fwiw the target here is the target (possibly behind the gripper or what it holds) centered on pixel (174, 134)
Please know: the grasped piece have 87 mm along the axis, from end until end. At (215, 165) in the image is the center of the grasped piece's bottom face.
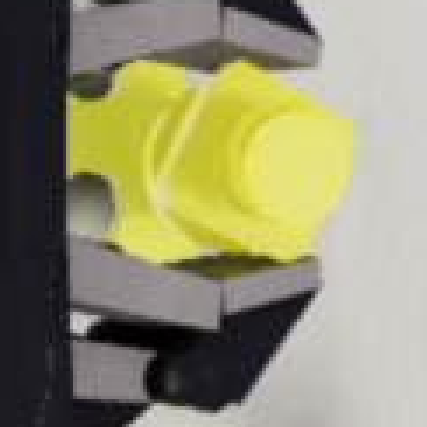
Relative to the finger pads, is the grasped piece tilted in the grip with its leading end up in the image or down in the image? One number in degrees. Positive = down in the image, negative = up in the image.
0
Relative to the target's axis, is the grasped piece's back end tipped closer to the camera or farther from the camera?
Closer
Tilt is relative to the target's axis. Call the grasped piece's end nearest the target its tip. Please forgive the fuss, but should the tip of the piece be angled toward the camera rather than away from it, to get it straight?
Yes
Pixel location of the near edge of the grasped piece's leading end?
(143, 174)
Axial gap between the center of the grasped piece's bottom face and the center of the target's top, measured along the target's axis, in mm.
Hard to tell at this size: roughly 27 to 53 mm. A closer look would help.
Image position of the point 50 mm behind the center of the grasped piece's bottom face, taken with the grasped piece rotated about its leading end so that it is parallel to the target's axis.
(304, 161)
